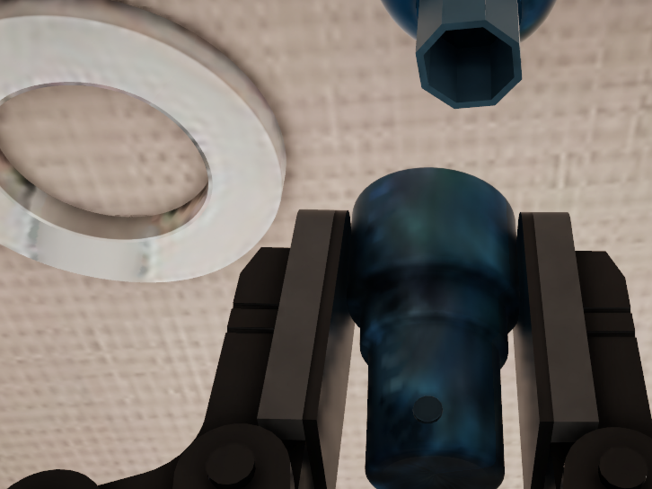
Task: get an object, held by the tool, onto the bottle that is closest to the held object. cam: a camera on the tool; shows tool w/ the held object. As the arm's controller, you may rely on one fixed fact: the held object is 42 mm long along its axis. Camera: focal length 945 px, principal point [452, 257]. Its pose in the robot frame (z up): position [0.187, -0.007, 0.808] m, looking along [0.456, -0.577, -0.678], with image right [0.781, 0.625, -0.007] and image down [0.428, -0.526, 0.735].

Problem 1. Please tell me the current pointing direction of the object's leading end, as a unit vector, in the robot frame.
[-0.05, 0.07, -1.00]
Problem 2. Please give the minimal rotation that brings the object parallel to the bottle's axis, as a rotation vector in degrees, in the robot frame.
[-4, -3, 0]
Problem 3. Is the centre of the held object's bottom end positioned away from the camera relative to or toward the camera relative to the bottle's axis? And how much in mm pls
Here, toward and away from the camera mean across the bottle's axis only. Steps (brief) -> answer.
Leading end at [434, 218], bottle at [469, 67]
Gap along the axis ≈ 34.0 mm
Pushed straight on, it lands at [438, 80]
Its miss has a component of 13.9 px away from the camera
Scale that way ≈ 4.74 px/mm
Offset = 13.9 / 4.74 = 2.9 mm
So: Away, 2.9 mm
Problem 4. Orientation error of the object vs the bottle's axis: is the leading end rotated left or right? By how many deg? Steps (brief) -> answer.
Leading end at [434, 218]
30 mm back along its center line: [428, 394]
If it were straight, that would be at [429, 384]
The difference has a component of 0.9 px left
At about 7.71 px/mm, that's 0.9 / 7.71 = 0.1 mm
Its rear end leans asin(0.1 / 30) = 0° that way
So: 0 degrees
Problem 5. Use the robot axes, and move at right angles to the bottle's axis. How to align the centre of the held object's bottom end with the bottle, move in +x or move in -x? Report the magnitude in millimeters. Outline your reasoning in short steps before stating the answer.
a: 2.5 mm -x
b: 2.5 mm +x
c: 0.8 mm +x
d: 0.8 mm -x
Move right ≈ 5.4 mm, along [0.79, 0.62, 0.00]
Move away from the camera ≈ -2.9 mm, along [0.62, -0.79, 0.00]
x: 5.4 × 0.79 + -2.9 × 0.62 = 2.5 mm
So: b
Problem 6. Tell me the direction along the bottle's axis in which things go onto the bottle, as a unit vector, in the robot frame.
[0.00, 0.00, -1.00]
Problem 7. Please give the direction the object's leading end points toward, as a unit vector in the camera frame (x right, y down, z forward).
[0.01, -0.79, 0.61]
